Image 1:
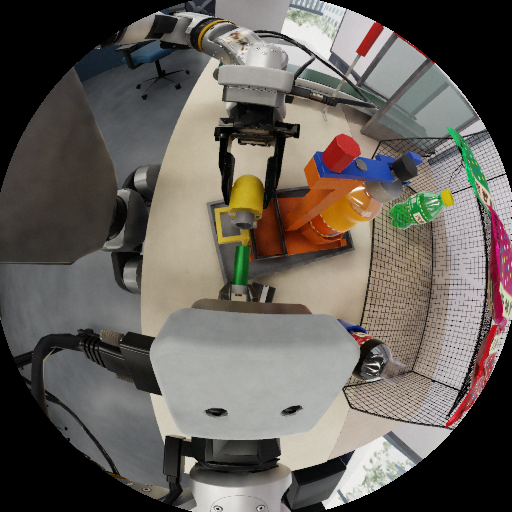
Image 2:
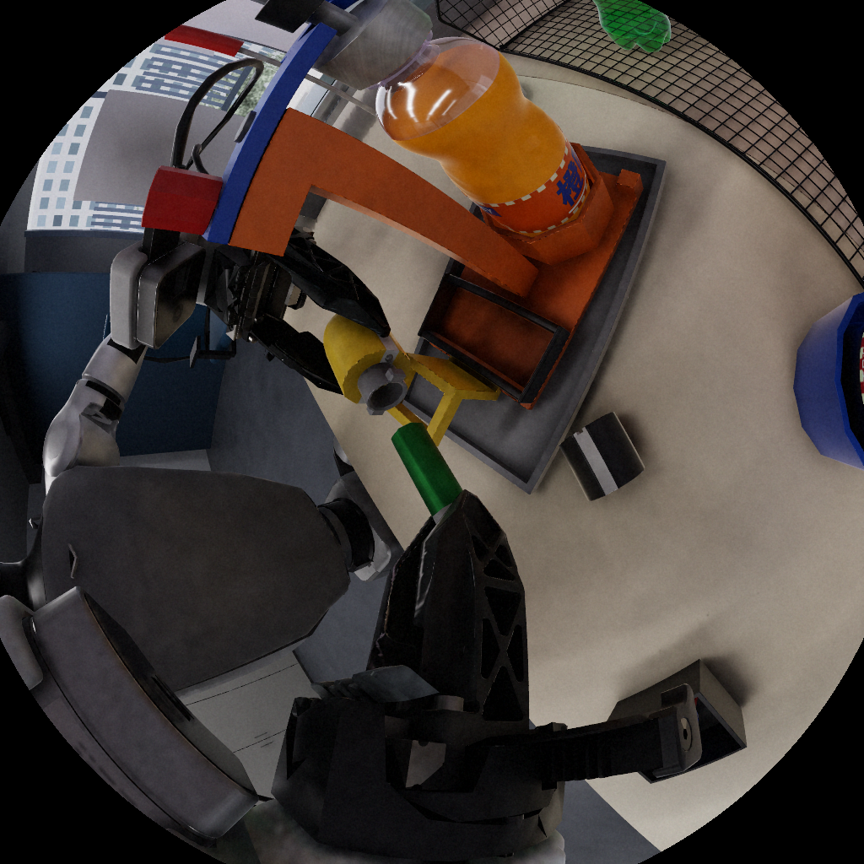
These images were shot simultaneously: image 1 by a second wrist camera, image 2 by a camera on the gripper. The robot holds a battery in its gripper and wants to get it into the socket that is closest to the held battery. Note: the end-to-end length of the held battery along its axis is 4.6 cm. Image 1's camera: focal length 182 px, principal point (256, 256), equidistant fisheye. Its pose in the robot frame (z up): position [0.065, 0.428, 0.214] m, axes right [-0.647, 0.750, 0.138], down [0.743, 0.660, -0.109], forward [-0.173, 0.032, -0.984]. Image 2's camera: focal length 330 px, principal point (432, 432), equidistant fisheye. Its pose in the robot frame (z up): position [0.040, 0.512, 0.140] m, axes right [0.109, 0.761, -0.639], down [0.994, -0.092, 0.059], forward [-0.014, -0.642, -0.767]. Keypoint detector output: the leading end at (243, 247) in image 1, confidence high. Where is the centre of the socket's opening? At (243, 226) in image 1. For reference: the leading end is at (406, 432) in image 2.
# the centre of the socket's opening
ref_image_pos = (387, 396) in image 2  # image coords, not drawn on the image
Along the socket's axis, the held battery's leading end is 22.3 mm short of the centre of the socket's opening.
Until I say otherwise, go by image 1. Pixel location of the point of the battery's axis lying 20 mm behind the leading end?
(241, 268)

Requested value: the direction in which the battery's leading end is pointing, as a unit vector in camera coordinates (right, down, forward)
[0.09, -0.97, 0.21]

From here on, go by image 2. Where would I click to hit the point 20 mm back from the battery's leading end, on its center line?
(429, 473)

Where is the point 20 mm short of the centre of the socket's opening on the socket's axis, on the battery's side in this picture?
(407, 431)

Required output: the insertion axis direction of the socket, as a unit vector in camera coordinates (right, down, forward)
[-0.47, -0.76, 0.44]

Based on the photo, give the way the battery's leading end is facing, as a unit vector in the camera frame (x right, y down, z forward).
[-0.46, -0.76, 0.45]

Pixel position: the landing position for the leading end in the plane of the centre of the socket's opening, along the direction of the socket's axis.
(384, 393)

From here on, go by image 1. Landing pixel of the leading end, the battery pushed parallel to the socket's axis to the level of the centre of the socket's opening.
(245, 225)

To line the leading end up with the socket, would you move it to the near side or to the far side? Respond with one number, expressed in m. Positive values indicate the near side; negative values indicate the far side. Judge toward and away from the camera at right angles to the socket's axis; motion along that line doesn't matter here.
-0.002

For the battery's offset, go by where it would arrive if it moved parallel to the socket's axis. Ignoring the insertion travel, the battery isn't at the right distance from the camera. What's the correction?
Move it farther from the camera.

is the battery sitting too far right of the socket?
yes

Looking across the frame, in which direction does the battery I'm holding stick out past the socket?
To the right.

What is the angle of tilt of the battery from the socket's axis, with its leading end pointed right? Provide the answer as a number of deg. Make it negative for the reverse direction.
0

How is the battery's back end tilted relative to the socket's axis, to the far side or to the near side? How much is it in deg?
0°

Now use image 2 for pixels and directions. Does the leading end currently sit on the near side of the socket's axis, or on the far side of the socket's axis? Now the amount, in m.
0.003 m to the near side

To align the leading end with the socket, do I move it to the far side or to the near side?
far side
